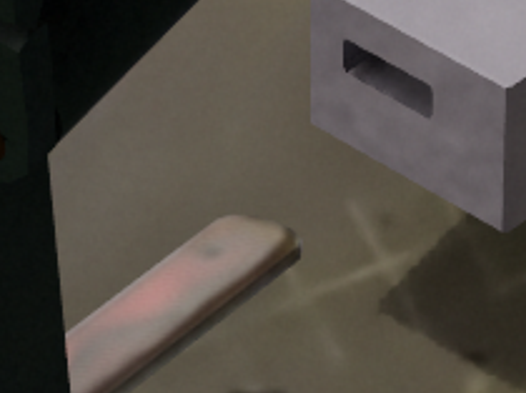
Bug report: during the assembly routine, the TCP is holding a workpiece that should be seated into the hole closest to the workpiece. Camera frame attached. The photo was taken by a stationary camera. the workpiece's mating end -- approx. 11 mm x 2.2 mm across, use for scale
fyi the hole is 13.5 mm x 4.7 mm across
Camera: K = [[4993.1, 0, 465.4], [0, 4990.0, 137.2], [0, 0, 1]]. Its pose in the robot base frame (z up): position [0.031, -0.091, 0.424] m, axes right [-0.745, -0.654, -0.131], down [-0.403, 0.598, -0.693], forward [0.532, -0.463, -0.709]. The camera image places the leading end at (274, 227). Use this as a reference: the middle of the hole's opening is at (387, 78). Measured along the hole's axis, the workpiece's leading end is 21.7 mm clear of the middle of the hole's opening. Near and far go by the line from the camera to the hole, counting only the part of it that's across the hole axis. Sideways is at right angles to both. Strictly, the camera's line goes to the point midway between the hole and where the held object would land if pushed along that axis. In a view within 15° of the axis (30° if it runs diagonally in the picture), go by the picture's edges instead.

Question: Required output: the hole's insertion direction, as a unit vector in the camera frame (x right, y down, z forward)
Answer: [0.67, -0.45, 0.60]
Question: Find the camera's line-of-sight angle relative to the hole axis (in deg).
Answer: 54°
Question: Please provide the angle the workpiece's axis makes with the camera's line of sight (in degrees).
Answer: 47°
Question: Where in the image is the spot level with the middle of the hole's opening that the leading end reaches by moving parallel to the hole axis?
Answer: (408, 138)
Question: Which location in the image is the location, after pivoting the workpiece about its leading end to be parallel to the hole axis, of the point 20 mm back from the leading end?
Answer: (145, 313)
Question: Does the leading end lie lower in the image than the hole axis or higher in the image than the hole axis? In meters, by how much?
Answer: Lower, 0.007 m
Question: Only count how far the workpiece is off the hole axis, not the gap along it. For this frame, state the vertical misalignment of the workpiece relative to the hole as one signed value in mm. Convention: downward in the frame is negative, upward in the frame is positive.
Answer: -7 mm
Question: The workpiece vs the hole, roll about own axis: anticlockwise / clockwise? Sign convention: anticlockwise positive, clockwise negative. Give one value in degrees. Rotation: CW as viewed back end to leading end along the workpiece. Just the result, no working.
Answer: 5
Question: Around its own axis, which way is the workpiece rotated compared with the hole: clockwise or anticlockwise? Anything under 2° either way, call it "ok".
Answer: Anticlockwise
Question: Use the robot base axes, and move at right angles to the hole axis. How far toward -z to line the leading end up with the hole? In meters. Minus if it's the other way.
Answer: -0.007
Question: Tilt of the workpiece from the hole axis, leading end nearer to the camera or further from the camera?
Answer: Further
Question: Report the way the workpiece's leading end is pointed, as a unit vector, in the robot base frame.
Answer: [0.14, -0.95, -0.28]
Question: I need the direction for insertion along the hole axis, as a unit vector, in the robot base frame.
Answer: [0.00, -0.98, -0.20]
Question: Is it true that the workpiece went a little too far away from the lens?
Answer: Yes
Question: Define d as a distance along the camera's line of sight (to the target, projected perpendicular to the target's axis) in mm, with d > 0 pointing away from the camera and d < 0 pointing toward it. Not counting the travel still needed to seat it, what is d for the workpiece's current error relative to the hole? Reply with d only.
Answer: 3
